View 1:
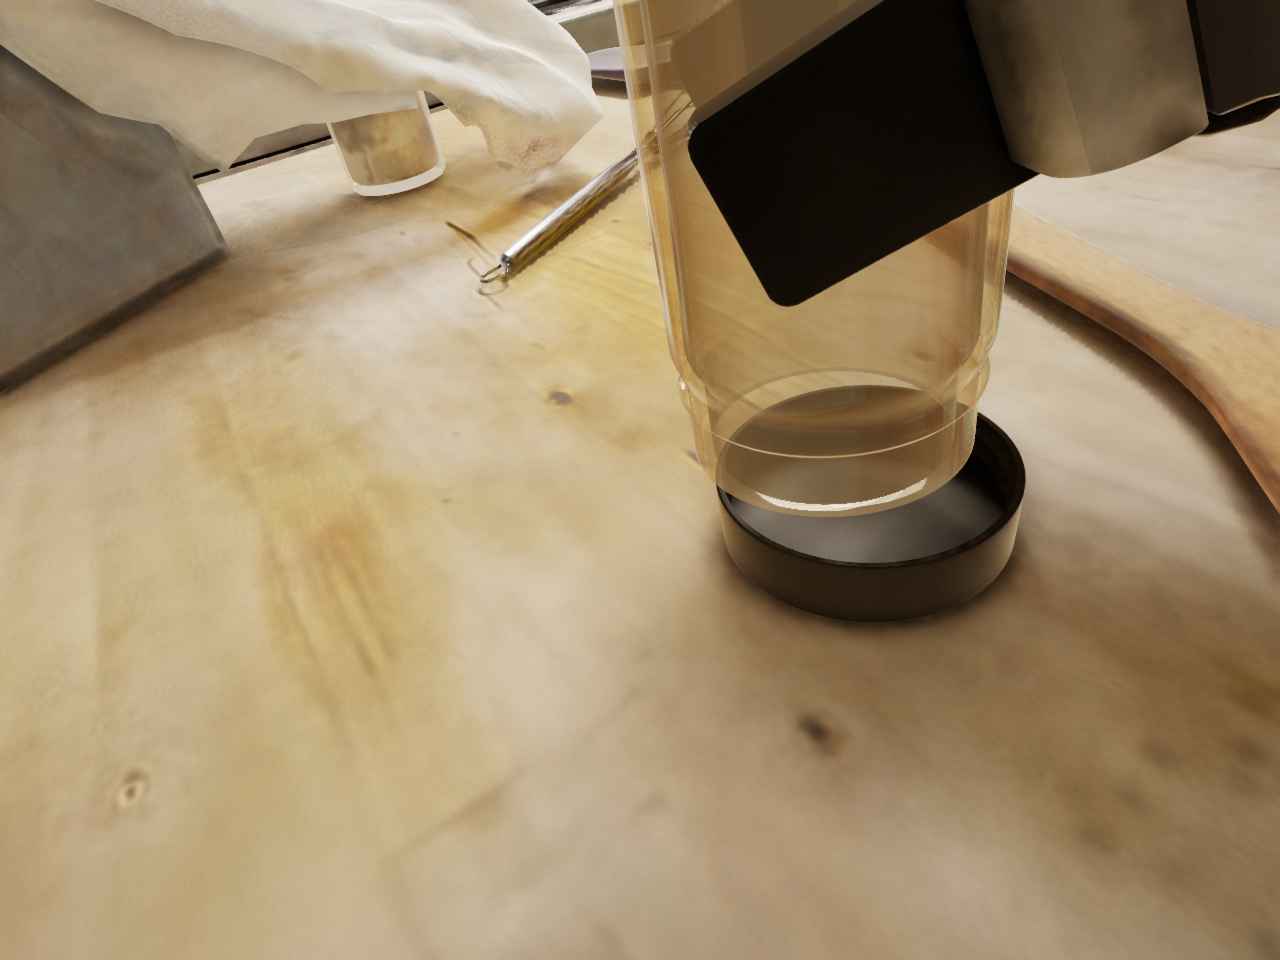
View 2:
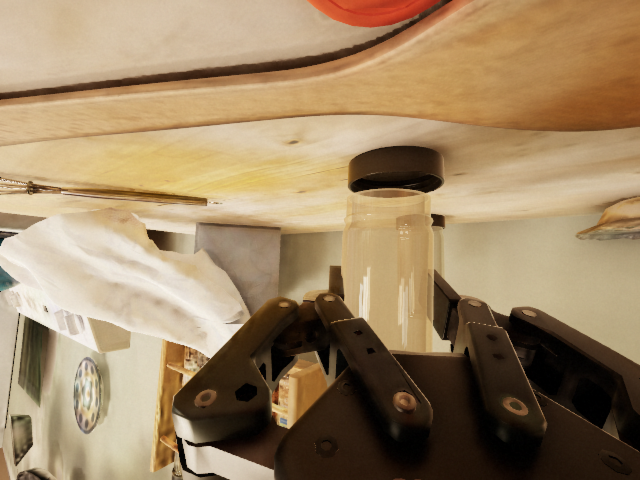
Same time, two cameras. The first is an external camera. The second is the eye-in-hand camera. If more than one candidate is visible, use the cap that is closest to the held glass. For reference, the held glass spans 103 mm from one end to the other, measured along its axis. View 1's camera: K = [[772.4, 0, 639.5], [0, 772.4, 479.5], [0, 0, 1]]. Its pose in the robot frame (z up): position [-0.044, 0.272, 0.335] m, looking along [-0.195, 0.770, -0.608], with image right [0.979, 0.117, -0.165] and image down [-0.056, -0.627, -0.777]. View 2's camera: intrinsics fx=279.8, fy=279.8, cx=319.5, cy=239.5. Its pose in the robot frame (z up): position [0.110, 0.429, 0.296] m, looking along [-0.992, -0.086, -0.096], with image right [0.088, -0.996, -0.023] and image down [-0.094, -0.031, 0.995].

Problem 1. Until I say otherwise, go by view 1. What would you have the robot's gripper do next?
Move the held glass 0.005 m right and 0.001 m towards the camera. Then slide it straight in.
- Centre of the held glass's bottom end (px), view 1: (828, 430)
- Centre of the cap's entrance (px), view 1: (862, 463)
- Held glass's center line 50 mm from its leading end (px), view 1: (819, 106)
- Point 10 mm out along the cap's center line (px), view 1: (863, 413)
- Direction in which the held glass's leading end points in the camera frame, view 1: [0.17, 0.79, 0.59]
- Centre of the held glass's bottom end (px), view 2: (387, 199)
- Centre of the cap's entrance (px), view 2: (394, 186)
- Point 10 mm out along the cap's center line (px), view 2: (394, 204)
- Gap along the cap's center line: 0.006 m
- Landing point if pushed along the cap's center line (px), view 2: (387, 189)
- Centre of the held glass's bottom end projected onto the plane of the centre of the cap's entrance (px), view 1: (829, 458)
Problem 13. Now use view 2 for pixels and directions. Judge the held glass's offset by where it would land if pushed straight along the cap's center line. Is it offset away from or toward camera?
Away
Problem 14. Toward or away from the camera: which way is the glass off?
Away from the camera
